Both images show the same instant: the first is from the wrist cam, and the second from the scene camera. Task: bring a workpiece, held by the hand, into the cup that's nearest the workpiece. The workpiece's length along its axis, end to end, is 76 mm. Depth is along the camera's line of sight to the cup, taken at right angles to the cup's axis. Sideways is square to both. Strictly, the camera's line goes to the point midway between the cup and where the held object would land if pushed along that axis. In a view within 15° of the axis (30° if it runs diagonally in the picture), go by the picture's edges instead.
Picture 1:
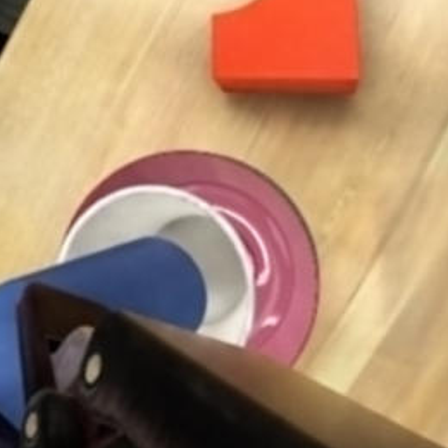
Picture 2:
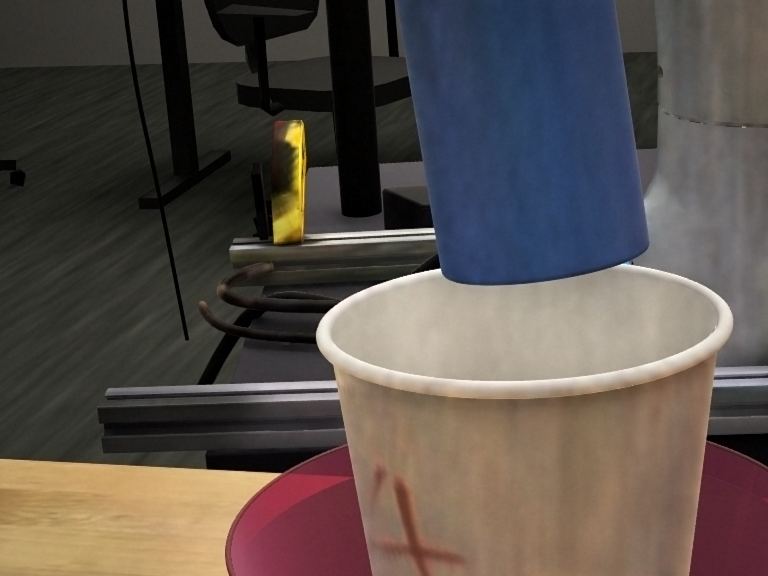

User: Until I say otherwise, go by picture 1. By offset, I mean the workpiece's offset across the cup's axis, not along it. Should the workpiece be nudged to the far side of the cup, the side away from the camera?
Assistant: Yes
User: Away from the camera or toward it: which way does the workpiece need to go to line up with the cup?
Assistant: away
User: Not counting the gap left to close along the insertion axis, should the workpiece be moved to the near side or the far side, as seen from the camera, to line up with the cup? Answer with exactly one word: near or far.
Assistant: far
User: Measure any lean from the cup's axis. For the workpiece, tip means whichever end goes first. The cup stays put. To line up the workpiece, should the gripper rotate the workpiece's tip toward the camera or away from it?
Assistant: Rotate the tip 8° away from the camera.
